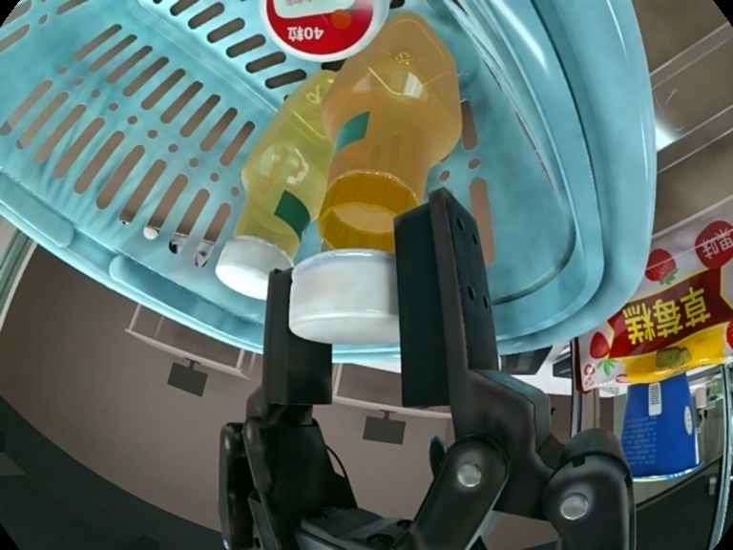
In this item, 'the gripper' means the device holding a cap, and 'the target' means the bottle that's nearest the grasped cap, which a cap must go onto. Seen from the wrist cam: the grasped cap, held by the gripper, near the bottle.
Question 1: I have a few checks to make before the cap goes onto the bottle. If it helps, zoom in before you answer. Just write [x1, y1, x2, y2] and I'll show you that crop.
[270, 130, 480, 340]
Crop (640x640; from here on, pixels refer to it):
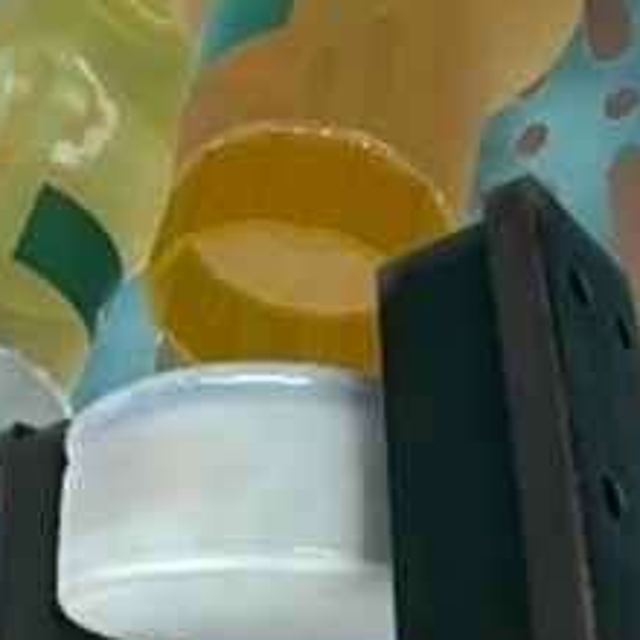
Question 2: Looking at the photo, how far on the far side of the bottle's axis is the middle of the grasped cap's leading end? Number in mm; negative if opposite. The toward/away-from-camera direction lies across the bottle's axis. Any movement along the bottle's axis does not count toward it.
-0.4
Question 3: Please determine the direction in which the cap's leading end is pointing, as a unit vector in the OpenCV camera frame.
[-0.01, -0.92, 0.40]
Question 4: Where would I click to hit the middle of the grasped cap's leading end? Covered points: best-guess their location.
x=264, y=453
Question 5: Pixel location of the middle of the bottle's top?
x=290, y=323
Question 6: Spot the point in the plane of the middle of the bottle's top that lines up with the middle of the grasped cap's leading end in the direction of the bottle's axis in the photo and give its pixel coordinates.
x=292, y=321
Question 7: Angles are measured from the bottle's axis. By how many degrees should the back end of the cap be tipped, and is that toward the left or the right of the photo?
11°, toward the left.
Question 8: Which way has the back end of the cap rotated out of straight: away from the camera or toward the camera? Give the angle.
Away from the camera, 3°
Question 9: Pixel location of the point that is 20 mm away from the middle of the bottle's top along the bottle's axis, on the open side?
x=255, y=488
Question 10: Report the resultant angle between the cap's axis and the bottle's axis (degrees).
11°
